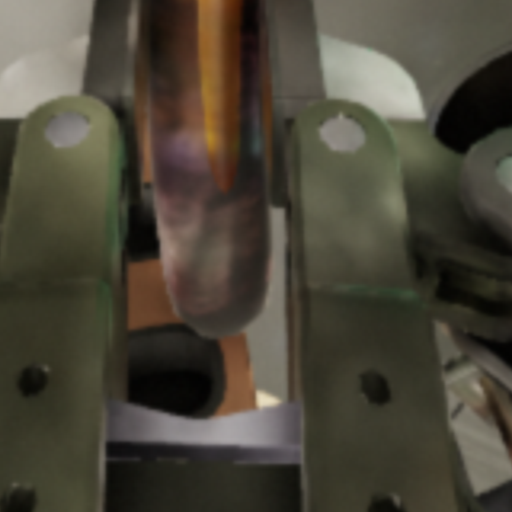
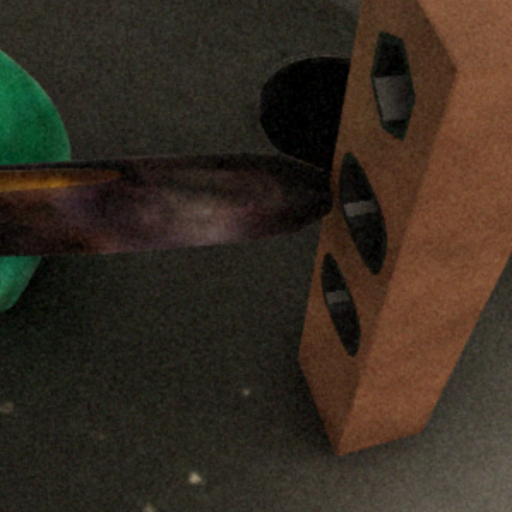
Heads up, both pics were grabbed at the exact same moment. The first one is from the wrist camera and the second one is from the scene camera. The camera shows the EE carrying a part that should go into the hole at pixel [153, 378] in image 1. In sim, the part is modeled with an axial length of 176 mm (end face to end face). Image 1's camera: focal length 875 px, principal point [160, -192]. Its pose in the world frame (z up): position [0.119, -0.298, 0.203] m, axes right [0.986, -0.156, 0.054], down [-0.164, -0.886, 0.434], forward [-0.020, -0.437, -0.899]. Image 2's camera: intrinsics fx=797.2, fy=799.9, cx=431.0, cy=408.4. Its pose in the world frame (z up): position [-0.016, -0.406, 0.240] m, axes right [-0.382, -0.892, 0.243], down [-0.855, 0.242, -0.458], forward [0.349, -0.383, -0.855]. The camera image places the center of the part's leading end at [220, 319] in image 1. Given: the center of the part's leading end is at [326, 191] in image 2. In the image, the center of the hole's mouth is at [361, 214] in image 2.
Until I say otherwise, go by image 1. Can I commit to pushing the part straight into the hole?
Not yet. Tilt the part's back end 6° to the left and 2° away from the viewer, pivoting on its leading end. Shift the part 15.8 mm to the left and 6.1 mm toward the viewer. Then push it straight in.
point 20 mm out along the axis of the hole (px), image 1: [137, 314]
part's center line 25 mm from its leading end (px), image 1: [219, 239]
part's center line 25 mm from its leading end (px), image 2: [225, 195]
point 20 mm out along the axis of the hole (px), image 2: [280, 227]
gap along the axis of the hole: 2.3 mm
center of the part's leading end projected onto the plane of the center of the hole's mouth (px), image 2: [335, 190]
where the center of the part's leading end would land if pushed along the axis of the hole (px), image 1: [222, 326]
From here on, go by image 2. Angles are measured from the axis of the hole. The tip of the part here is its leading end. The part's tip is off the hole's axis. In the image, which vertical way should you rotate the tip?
Up
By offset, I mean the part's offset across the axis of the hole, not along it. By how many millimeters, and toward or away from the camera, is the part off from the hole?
15.7 mm away from the camera.
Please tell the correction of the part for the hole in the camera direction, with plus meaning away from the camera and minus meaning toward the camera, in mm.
-15.7 mm
